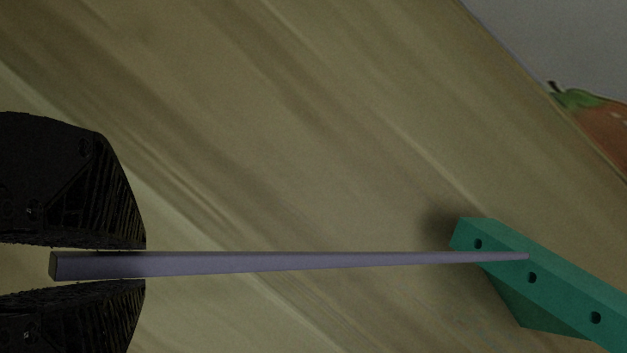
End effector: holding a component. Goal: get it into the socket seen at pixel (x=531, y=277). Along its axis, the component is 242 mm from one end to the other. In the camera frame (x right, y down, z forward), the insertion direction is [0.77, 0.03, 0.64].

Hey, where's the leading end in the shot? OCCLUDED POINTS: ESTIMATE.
[527, 255]
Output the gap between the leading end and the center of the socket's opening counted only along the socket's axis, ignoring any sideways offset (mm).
18.1
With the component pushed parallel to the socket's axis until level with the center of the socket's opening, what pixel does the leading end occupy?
[545, 255]
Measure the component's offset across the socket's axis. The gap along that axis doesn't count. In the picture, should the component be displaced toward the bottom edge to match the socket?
Yes
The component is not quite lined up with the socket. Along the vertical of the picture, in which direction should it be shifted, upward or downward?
Downward
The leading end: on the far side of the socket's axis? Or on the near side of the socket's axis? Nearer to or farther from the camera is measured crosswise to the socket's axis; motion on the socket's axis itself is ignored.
Near side
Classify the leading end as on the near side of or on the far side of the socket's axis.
Near side
